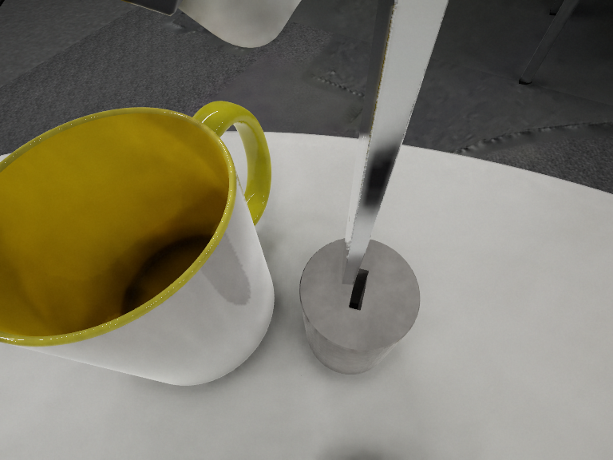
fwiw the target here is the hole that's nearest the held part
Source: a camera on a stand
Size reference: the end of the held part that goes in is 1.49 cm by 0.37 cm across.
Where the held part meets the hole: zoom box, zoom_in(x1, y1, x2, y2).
zoom_in(240, 90, 480, 330)
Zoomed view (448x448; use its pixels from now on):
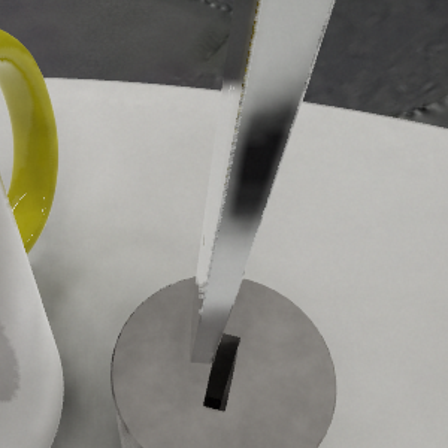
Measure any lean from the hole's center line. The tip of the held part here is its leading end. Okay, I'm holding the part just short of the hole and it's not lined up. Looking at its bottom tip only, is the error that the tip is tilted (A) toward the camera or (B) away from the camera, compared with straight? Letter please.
B
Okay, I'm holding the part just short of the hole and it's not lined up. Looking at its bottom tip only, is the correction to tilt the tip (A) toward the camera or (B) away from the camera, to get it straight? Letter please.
A
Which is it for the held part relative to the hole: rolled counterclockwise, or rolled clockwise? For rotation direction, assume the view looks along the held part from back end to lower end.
counterclockwise
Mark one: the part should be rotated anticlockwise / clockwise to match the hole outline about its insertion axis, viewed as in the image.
clockwise
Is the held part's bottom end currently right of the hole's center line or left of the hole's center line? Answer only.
left
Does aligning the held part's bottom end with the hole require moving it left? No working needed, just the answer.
no
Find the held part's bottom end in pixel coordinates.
[200, 335]
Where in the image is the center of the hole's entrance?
[222, 370]
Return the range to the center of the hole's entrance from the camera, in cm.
11.8 cm
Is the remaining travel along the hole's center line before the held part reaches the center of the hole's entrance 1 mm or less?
no
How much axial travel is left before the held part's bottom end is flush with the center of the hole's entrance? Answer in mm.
14.2 mm
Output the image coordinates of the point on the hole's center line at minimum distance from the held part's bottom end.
[230, 340]
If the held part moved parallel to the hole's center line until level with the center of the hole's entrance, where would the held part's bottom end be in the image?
[195, 365]
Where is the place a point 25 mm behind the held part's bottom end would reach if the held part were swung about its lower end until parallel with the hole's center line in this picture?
[212, 261]
